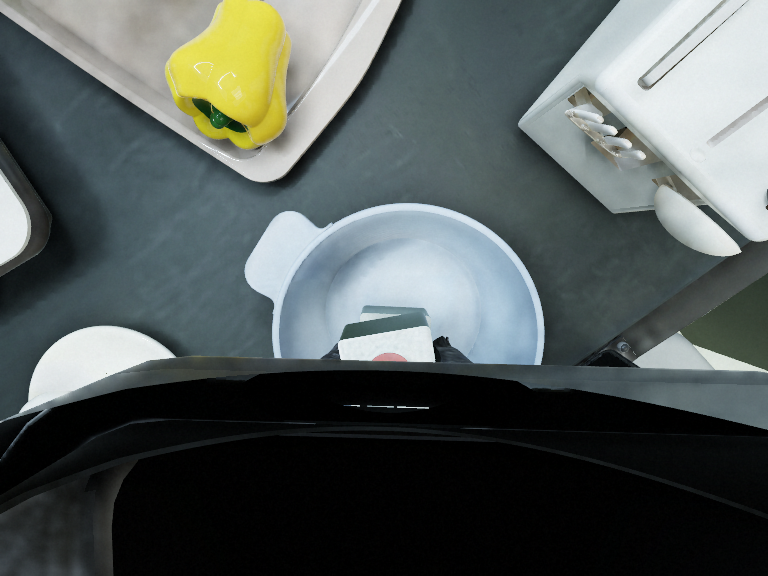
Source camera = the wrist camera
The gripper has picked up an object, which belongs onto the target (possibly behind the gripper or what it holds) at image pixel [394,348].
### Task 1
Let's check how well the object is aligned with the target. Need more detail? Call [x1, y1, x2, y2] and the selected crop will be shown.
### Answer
[290, 230, 480, 420]
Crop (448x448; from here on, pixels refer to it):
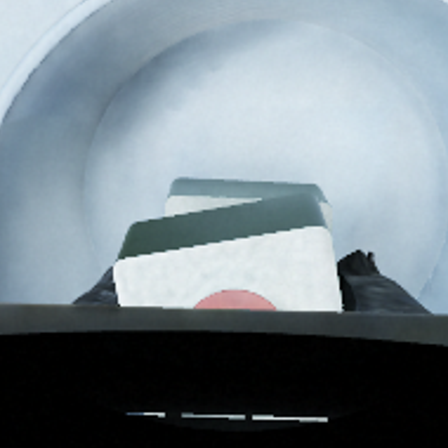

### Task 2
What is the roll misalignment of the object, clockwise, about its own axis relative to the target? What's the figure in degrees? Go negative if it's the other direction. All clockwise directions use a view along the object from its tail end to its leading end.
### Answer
-13

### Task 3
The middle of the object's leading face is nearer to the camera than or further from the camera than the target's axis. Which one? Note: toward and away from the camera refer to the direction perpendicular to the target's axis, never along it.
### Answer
Nearer

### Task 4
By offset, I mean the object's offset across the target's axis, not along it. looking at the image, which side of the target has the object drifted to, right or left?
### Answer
left

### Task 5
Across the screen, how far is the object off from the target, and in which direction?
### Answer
2 mm to the left

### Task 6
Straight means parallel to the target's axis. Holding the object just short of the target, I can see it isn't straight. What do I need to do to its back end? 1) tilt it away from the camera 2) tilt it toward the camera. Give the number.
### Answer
2

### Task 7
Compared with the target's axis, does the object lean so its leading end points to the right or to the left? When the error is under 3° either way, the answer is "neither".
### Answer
neither

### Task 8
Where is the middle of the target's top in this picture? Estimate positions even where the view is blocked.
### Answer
(245, 279)

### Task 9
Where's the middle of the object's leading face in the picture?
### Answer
(237, 292)

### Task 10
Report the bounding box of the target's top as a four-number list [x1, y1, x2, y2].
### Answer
[158, 195, 334, 361]

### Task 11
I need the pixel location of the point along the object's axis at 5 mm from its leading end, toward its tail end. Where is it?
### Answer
(237, 302)

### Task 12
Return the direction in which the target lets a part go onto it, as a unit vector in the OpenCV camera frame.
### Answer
[0.00, -0.14, 0.99]

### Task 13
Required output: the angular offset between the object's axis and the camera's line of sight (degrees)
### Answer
22°

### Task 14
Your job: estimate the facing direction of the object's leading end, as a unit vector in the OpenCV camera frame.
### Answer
[0.01, -0.21, 0.98]

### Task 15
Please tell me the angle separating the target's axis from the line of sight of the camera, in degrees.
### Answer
17°

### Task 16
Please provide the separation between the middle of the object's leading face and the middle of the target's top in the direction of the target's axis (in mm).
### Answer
20 mm

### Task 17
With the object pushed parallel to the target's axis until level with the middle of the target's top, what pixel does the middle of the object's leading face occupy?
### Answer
(235, 263)
